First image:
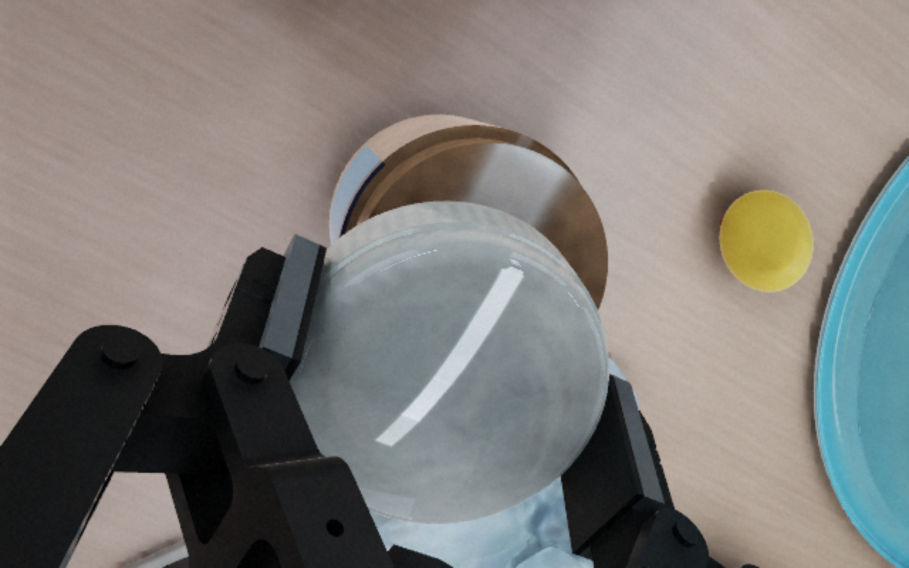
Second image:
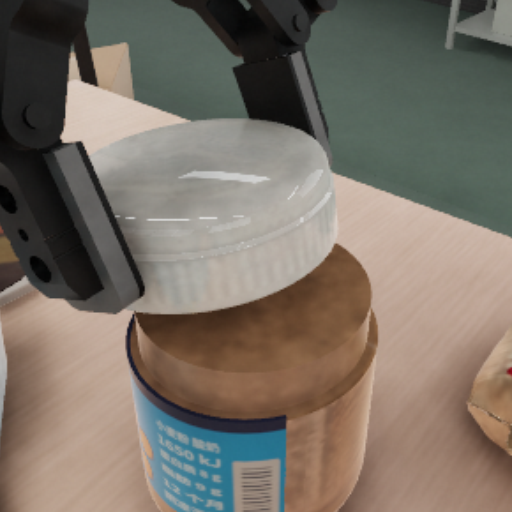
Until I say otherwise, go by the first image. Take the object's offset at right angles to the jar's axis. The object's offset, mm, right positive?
-12.2 mm
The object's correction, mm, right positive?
12.2 mm
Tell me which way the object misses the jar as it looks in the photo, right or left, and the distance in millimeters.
Left, 12.2 millimeters
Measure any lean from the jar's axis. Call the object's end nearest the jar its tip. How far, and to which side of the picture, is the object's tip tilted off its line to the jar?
4° to the right
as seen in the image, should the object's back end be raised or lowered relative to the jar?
it should be raised.
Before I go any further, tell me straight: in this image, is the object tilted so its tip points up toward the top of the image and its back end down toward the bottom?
Yes
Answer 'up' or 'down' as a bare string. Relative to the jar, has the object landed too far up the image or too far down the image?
down
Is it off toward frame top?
No
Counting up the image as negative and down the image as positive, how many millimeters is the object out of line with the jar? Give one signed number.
+14.7 mm
